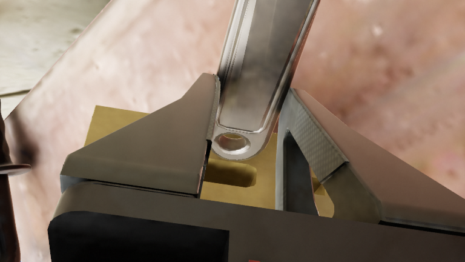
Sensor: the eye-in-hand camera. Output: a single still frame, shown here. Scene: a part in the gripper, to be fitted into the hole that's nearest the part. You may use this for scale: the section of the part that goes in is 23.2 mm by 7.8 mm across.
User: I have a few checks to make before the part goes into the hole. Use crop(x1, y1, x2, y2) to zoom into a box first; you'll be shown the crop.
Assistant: crop(140, 0, 370, 230)
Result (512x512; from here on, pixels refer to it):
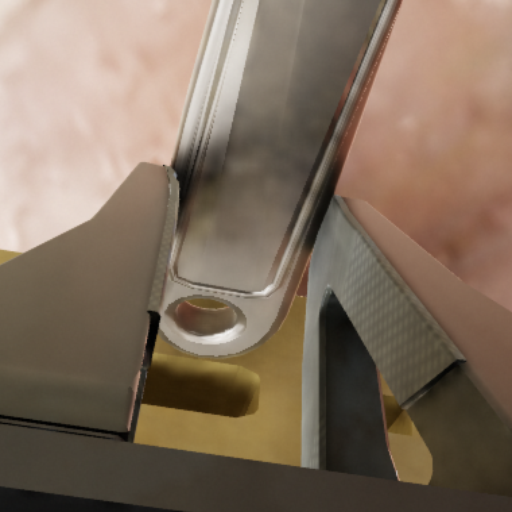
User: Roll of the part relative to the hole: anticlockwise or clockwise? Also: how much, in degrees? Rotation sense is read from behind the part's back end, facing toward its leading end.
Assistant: 1 degree clockwise
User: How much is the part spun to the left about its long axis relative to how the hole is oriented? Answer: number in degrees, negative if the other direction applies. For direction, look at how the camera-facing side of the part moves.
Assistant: +1
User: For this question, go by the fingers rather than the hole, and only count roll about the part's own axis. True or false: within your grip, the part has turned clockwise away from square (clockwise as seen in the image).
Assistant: True
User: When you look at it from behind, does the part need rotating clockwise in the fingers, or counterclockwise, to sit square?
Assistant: counterclockwise
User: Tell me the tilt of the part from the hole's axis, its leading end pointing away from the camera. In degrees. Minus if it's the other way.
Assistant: -7
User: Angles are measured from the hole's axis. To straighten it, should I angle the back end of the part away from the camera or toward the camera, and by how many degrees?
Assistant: Toward the camera, 7 degrees
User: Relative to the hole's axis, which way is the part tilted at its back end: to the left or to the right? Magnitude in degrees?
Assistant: 0 degrees
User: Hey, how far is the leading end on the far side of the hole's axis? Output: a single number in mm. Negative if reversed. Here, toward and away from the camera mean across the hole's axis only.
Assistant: +2.3
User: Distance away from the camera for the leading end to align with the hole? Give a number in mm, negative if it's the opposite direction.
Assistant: -2.3
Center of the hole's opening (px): (189, 384)
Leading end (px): (200, 345)
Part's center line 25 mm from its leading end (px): (229, 255)
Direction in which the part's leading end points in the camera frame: [-0.18, 0.59, 0.79]
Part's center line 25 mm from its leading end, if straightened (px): (222, 272)
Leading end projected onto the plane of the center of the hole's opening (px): (192, 372)
